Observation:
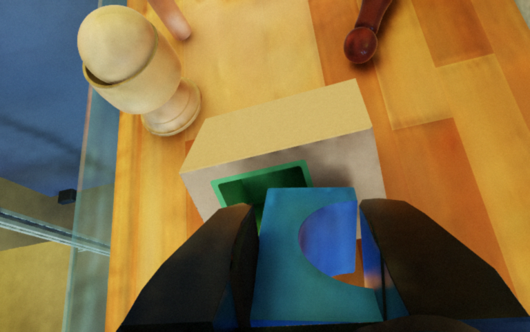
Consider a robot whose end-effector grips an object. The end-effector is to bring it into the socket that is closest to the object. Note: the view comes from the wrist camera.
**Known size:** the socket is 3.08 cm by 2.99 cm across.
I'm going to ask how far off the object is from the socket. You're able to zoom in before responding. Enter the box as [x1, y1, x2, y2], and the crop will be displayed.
[110, 52, 390, 332]
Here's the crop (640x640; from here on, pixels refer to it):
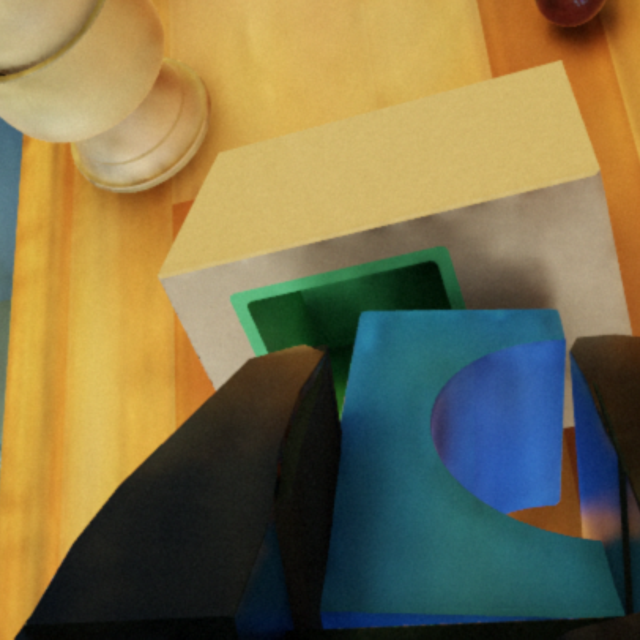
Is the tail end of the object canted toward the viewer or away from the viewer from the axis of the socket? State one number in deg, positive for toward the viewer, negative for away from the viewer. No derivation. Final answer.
8
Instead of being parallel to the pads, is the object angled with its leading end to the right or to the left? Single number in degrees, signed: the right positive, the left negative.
0
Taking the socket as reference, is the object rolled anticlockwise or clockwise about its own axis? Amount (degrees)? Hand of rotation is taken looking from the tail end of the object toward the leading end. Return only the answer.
14 deg clockwise
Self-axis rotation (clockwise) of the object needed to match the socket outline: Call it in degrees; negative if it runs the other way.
-14
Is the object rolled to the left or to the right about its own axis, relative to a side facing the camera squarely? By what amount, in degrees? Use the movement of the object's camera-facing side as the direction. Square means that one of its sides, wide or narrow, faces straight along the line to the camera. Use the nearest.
1 deg right
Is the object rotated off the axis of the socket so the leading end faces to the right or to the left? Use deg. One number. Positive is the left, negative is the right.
-1
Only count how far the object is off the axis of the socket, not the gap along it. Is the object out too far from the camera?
Yes
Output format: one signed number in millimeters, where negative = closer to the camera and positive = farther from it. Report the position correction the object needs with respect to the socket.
-2.3
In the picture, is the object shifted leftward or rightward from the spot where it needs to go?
It's shifted rightward.
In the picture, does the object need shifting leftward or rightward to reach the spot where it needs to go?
It needs shifting leftward.
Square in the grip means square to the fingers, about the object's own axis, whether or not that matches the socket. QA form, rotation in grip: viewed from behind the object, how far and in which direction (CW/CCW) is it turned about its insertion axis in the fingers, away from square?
5° CW
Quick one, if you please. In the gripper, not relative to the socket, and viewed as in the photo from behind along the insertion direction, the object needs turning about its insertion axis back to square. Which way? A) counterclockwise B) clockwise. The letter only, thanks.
A
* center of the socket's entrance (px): [367, 357]
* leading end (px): [459, 390]
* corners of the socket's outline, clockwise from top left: [245, 302], [436, 259], [483, 409], [308, 441]
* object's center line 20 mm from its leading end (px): [461, 468]
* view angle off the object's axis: 32 deg
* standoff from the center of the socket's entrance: 4.2 mm
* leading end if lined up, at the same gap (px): [365, 374]
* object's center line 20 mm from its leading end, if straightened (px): [462, 485]
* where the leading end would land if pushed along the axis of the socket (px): [459, 373]
